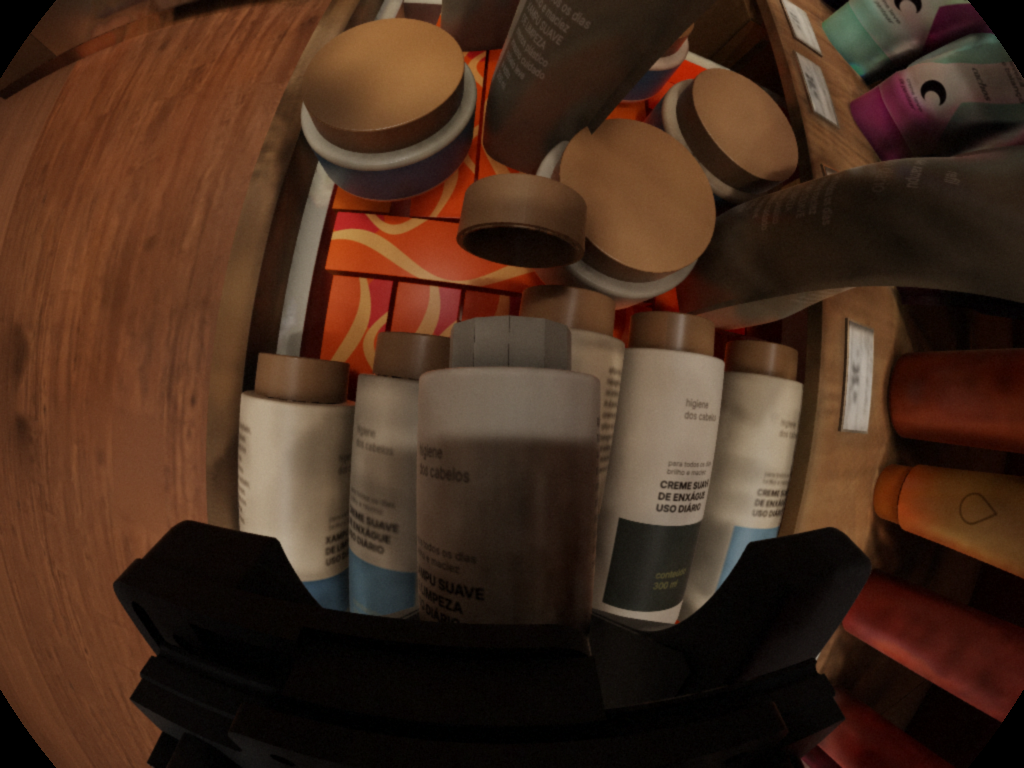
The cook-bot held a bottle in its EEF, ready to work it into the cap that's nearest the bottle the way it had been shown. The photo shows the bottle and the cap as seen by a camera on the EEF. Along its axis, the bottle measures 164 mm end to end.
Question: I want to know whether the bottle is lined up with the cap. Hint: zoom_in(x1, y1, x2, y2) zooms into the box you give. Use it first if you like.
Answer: zoom_in(290, 120, 850, 680)
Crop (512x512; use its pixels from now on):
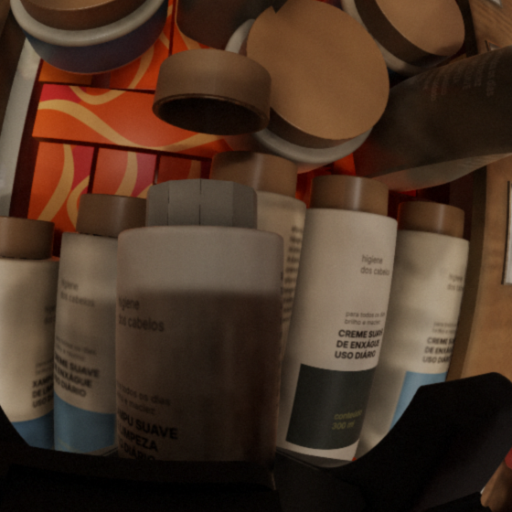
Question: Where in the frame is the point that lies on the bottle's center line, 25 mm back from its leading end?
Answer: [200, 262]
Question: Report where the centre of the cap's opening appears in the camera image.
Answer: [210, 118]
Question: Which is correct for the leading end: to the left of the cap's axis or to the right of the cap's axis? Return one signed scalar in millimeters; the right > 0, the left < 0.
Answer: 0.4
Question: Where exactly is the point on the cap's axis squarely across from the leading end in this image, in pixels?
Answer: [200, 195]
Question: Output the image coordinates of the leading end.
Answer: [201, 193]
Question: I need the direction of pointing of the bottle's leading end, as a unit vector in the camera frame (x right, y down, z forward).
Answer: [0.02, -1.00, 0.10]
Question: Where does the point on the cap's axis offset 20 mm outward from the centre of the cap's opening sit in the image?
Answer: [203, 167]
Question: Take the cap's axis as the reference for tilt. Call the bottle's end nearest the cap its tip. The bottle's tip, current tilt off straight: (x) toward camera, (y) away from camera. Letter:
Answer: y
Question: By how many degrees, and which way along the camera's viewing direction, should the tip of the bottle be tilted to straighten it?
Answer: 5° toward the camera
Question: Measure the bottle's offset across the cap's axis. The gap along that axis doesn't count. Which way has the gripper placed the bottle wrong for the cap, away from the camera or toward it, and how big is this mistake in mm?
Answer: Toward the camera, 5.9 mm.
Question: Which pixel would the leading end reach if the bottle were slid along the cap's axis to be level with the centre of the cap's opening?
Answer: [211, 113]
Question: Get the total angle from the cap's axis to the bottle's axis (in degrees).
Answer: 8
